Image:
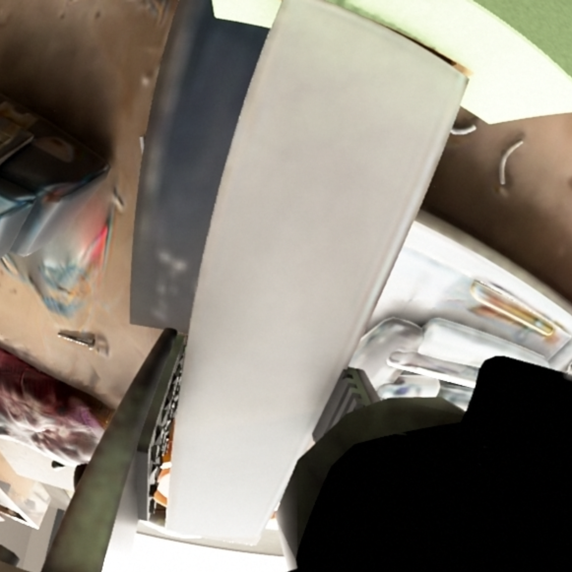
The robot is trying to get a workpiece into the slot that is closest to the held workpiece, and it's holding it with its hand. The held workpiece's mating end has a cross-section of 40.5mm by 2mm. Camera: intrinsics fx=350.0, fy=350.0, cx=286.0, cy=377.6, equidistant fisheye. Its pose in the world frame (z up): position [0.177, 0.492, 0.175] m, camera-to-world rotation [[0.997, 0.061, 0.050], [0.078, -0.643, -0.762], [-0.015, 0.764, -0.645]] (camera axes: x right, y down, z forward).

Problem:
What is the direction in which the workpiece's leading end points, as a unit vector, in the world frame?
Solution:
[0.21, 0.95, -0.24]
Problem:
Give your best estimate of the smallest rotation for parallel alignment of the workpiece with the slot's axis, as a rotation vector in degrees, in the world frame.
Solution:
[-9, 2, 0]
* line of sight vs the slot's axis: 56°
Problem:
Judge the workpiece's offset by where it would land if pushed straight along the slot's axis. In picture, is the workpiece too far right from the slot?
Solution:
Yes
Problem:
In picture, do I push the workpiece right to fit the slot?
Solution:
No
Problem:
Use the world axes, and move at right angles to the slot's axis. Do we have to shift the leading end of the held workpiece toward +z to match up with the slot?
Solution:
no
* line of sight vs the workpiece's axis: 64°
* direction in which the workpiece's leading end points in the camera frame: [0.28, -0.78, -0.56]
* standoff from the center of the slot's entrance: 0.0008 m
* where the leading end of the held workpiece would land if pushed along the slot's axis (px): (389, 24)
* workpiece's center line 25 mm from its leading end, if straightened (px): (354, 129)
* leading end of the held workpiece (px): (388, 26)
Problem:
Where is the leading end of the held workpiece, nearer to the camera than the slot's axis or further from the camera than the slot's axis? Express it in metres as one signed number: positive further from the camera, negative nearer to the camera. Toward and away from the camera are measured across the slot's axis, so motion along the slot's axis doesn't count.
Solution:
-0.0021
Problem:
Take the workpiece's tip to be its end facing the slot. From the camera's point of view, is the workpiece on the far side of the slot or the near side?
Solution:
The near side
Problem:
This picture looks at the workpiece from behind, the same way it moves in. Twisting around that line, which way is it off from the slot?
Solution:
Clockwise.
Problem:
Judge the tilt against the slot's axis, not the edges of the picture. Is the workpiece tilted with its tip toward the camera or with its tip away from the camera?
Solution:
It's tilted 9° with its tip toward the camera.
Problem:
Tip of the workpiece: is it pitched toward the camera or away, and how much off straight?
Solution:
Toward, 9°
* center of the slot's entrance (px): (361, 21)
